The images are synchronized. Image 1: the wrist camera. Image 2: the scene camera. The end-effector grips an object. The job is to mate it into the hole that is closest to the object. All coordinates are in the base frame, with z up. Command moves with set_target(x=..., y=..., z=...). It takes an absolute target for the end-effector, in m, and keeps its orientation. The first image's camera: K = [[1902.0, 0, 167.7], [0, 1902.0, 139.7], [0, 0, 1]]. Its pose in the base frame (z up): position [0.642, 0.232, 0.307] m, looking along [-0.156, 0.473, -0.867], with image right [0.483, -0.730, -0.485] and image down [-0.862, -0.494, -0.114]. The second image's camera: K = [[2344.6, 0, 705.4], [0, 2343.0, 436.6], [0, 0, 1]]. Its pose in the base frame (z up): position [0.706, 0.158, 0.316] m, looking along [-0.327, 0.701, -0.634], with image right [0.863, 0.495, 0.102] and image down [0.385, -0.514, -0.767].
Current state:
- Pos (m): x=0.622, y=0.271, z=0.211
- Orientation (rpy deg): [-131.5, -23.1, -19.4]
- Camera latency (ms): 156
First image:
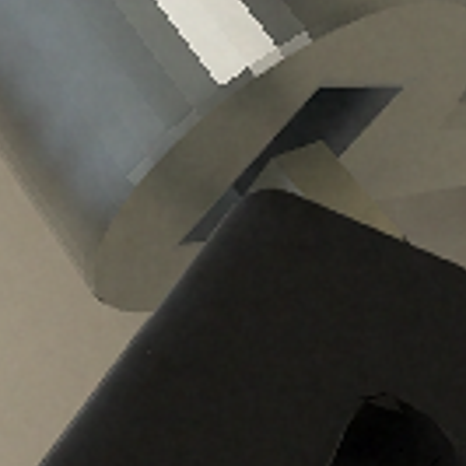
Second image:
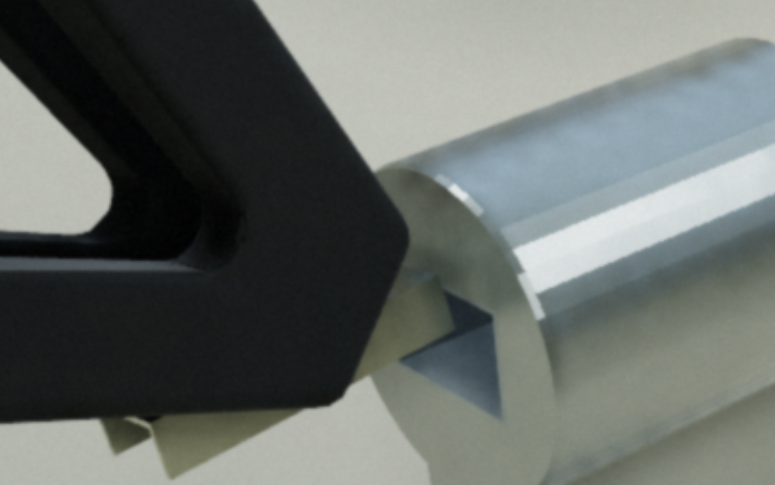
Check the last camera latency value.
156 ms
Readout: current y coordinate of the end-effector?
0.271
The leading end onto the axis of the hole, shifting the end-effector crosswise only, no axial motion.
set_target(x=0.624, y=0.270, z=0.207)
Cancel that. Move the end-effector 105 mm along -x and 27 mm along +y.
set_target(x=0.517, y=0.298, z=0.211)
